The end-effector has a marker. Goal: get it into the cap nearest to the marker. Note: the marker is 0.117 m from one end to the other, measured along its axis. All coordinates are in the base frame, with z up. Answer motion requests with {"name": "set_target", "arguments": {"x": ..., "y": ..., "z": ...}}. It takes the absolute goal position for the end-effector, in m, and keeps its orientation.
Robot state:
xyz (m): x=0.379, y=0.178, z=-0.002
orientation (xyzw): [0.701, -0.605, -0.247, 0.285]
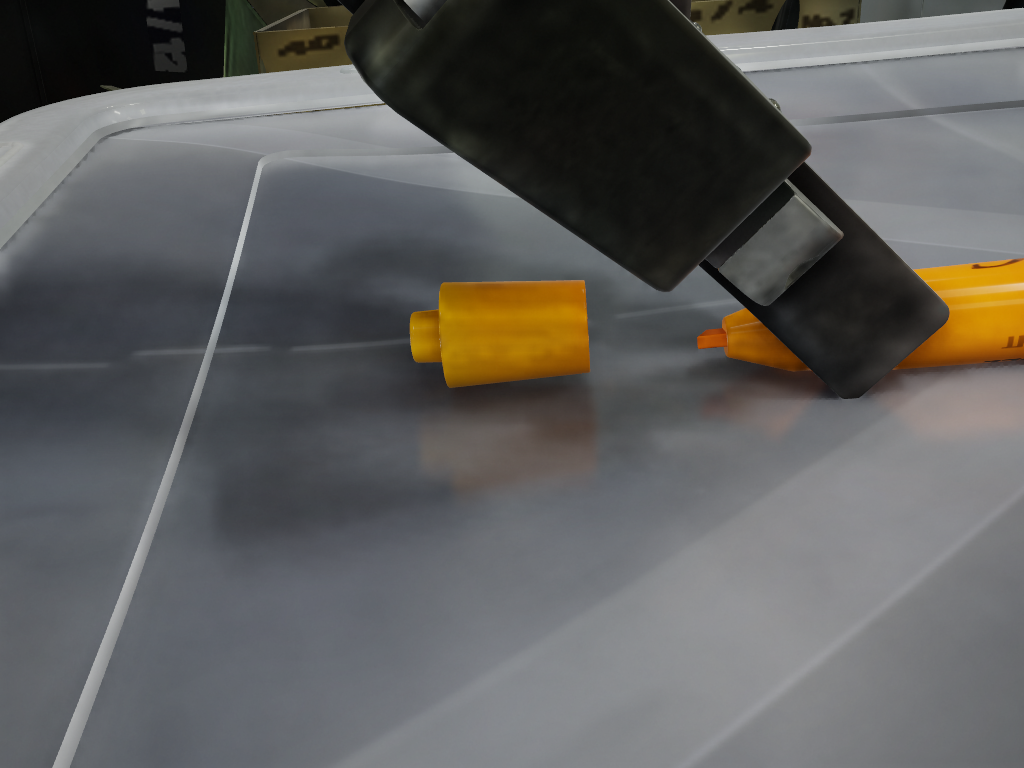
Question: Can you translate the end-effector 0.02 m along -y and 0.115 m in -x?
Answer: {"name": "set_target", "arguments": {"x": 0.264, "y": 0.158, "z": -0.002}}
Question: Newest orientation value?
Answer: [0.701, -0.605, -0.247, 0.285]
